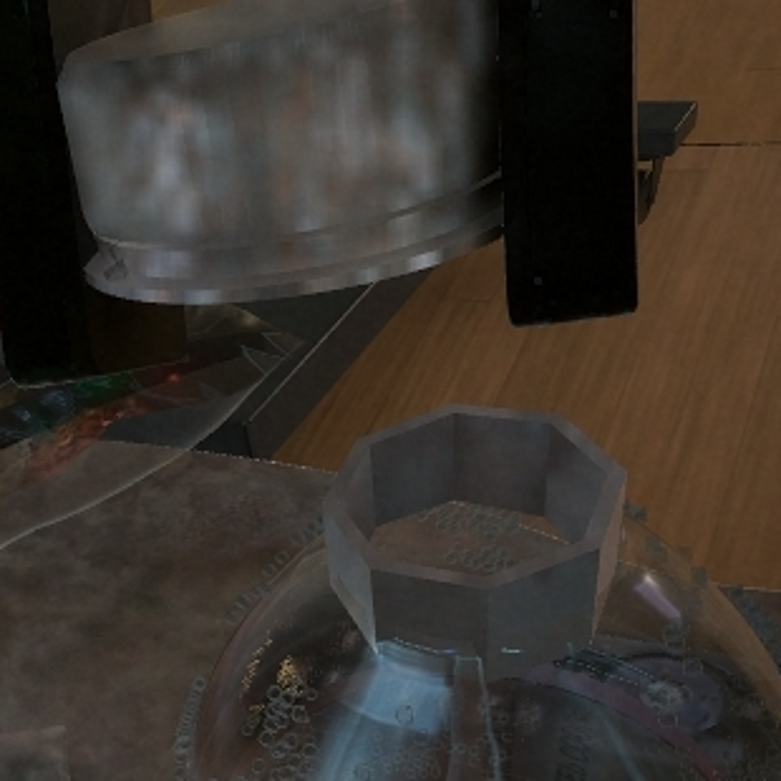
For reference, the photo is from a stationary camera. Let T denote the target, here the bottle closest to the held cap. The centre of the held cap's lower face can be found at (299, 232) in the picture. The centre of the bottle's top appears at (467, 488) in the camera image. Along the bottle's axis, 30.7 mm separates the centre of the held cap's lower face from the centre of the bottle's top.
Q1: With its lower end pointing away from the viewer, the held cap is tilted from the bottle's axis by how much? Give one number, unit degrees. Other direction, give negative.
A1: -14
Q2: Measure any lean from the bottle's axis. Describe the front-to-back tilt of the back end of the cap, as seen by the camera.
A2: Leaning away from the camera
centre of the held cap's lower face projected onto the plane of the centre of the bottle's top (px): (334, 550)
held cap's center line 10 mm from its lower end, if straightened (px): (283, 89)
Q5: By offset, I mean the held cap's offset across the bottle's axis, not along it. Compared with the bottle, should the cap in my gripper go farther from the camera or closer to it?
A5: It should go farther from the camera.
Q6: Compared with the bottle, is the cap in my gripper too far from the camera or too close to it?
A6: It's too close to the camera.
